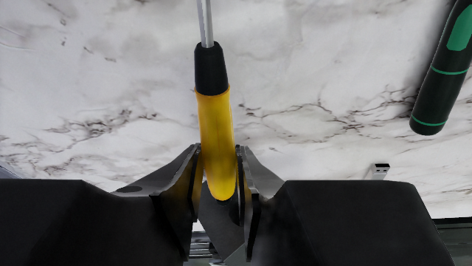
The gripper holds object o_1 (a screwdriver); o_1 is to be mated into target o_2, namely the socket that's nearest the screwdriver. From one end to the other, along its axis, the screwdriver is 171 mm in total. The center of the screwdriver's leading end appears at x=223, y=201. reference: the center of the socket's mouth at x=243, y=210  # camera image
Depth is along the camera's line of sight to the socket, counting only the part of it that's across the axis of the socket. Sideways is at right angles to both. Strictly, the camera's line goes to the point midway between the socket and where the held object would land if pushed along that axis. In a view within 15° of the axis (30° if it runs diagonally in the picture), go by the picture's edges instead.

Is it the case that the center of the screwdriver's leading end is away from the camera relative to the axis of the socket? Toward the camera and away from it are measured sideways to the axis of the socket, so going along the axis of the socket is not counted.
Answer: yes
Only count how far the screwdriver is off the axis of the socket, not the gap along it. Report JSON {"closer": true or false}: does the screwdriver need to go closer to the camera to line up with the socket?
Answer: {"closer": true}
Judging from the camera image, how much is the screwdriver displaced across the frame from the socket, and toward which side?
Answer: 9 mm toward the left
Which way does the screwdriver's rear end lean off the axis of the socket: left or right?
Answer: right
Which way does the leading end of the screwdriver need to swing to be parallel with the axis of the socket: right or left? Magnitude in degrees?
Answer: right, 15°
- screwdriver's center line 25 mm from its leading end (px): x=221, y=182
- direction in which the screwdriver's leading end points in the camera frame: [0.02, 0.71, 0.70]
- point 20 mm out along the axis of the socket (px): x=235, y=197
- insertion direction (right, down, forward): [0.29, 0.66, 0.69]
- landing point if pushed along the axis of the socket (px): x=225, y=203
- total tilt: 16°
